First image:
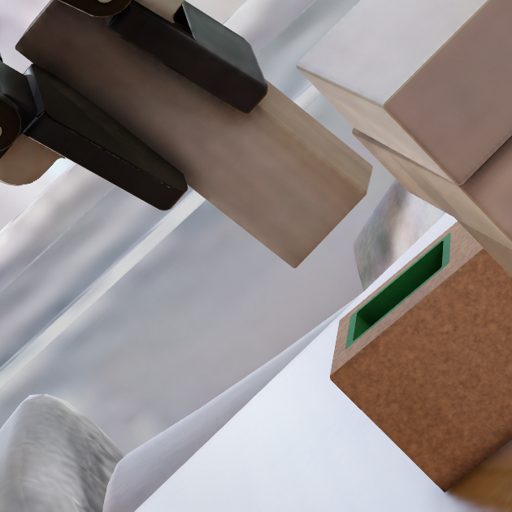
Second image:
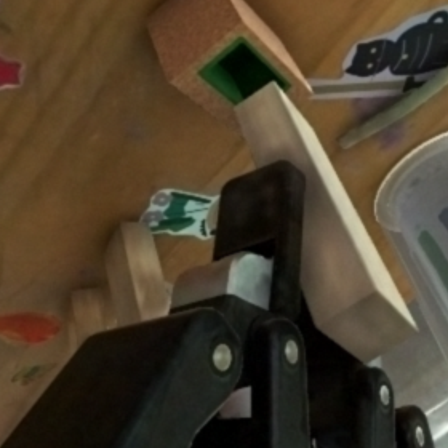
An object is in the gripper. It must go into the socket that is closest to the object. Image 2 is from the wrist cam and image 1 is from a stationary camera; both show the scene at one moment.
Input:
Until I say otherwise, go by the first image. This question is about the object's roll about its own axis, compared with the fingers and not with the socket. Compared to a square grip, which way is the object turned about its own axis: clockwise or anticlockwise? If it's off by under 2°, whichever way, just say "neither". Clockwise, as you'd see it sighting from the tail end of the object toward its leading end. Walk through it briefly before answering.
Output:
Across its leading end, its midline runs from [299, 255] to [371, 179]
Square in the fingers, that would run from [298, 258] to [371, 177]
So it's rolled about 6° clockwise
Answer: clockwise
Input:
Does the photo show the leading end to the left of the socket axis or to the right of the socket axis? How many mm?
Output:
right, 1.2 mm
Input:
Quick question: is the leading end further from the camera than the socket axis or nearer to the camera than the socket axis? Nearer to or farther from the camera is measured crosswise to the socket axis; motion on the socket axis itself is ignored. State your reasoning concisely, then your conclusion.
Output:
The first image: leading end at [334, 218], socket at [398, 290]
The second image: leading end at [274, 118], socket at [246, 80]
Let g be the gap along the axis, d the offset away from the first image's camera, and s the offset to the right in the first image
s ≈ 1.2 mm
In the first image it looks 20.7 mm out along the axis: 0.97 g + 0.26 d = 20.7
In the second image it looks 1.9 mm across the axis (right is positive): 0.84 d + 0.55 s = 1.9
Solving: g = 20.9 mm, d = 1.5 mm
Answer: further
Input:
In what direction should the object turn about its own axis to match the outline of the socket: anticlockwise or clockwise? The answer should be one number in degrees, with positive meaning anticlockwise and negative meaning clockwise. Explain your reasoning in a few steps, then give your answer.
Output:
Across its leading end, its midline runs from [299, 255] to [371, 179]
Matched to the socket, that would run from [298, 257] to [371, 177]
So it's rolled about 5° clockwise
Answer: 5
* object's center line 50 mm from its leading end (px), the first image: [152, 72]
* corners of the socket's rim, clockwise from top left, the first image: [357, 312], [443, 239], [441, 267], [352, 341]
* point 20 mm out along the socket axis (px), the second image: [267, 118]
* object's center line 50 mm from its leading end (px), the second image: [329, 240]
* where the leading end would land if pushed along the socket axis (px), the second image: [252, 77]
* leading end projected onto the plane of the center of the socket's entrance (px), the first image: [401, 285]
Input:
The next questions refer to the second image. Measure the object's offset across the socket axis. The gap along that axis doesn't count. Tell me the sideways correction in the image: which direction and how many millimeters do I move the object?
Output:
Left, 1.9 mm
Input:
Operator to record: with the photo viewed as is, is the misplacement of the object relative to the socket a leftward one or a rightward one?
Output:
Rightward
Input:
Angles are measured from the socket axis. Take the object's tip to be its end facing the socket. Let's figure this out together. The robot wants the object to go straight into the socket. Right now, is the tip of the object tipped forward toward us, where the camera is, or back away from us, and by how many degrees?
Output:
Back away from us, 6 degrees.
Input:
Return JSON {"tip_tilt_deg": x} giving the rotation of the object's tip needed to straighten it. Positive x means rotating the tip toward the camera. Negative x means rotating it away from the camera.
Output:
{"tip_tilt_deg": 6}
